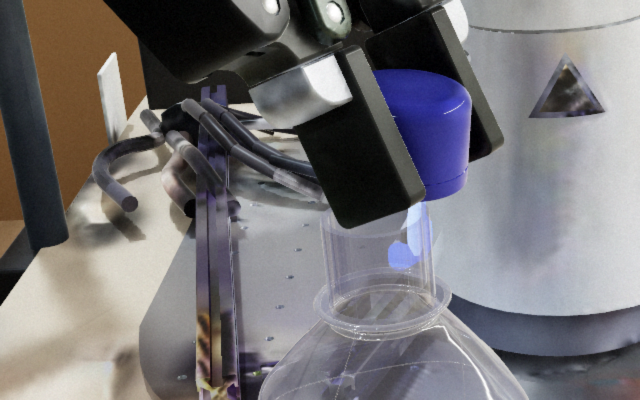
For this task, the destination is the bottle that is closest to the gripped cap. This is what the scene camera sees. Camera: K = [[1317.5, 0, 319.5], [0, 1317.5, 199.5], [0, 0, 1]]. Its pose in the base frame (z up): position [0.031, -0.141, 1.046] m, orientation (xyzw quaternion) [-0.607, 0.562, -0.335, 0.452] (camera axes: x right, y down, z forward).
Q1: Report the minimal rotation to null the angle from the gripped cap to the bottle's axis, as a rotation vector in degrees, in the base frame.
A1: [-8, 2, 0]

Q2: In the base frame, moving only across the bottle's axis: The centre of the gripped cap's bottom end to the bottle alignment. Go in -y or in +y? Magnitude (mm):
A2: 5.2 mm +y

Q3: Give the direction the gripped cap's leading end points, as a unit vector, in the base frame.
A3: [0.03, 0.13, -0.99]

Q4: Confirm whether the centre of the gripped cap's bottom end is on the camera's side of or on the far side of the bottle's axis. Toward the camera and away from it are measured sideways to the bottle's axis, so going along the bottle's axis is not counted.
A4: far side

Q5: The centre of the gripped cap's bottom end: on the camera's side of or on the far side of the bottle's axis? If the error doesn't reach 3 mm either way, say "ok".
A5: far side

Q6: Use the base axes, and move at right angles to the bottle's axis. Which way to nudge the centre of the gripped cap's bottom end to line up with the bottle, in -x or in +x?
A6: -x

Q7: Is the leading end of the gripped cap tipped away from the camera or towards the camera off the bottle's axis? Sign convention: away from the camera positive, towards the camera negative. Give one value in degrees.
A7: 3

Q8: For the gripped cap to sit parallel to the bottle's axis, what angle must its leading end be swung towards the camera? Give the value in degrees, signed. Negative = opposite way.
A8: 3
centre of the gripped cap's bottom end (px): (400, 175)
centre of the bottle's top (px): (374, 215)
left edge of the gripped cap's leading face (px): (334, 173)
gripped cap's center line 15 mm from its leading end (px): (403, 115)
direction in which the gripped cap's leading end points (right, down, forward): [-0.03, 0.91, 0.42]
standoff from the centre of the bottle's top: 4.8 mm
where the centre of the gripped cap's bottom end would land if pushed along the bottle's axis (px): (402, 194)
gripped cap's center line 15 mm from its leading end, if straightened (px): (395, 114)
